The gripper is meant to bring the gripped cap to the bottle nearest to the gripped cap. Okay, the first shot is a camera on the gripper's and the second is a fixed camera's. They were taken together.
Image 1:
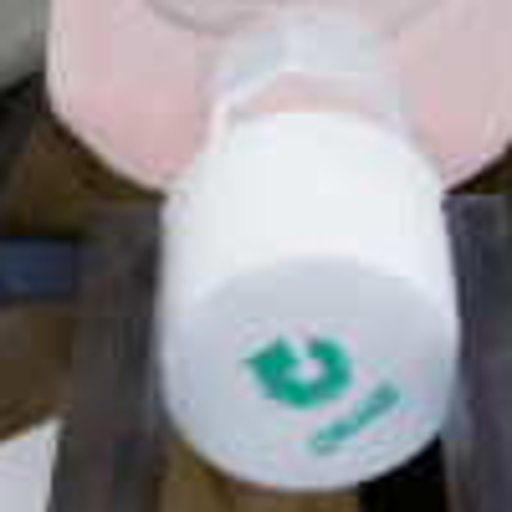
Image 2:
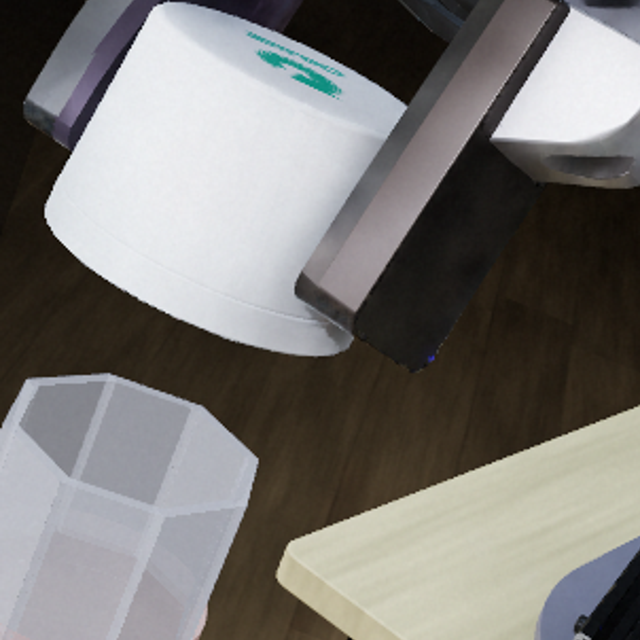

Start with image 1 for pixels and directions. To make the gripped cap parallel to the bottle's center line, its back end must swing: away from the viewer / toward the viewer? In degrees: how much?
toward, 8°

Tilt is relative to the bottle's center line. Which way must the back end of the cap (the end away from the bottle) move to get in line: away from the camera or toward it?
Toward it
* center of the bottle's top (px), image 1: (305,157)
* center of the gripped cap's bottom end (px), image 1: (306,234)
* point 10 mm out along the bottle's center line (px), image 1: (307,192)
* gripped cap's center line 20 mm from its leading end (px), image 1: (311,356)
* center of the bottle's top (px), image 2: (135,441)
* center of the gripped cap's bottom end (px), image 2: (202,275)
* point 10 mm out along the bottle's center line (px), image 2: (166,360)
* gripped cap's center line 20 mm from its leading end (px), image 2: (284,99)
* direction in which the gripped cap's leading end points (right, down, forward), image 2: [-0.46, 0.86, 0.21]
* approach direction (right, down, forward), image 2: [-0.41, 0.85, 0.33]
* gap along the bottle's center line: 20.4 mm
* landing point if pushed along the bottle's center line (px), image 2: (137,442)
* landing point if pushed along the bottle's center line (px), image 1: (303,158)
